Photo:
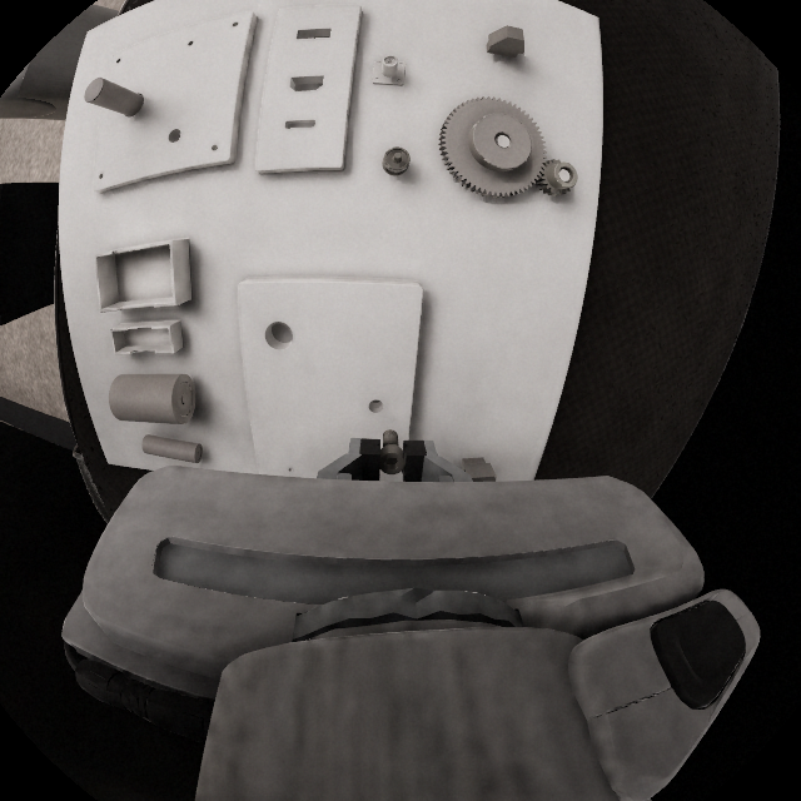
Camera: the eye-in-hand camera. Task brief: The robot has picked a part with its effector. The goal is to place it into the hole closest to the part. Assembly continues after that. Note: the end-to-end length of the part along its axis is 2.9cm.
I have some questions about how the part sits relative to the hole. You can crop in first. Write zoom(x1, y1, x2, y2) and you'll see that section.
zoom(330, 360, 460, 490)
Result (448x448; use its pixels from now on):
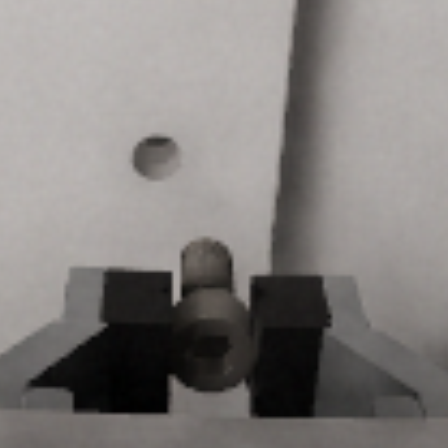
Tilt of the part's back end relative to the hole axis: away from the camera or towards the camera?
towards
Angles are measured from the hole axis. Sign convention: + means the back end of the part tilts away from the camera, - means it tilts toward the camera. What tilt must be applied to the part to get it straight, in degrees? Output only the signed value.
+4
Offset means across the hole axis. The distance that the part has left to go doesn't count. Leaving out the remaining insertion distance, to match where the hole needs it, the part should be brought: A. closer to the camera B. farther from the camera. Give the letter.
A
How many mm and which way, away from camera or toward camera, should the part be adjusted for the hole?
2 mm toward the camera.
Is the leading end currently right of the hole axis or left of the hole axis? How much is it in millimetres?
right, 7 mm
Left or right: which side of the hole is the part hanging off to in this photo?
right
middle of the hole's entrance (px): [157, 159]
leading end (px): [206, 259]
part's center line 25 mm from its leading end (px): [210, 343]
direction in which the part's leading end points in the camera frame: [-0.05, -0.38, 0.92]
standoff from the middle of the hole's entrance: 30 mm
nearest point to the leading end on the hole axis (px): [159, 248]
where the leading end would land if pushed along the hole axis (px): [198, 168]
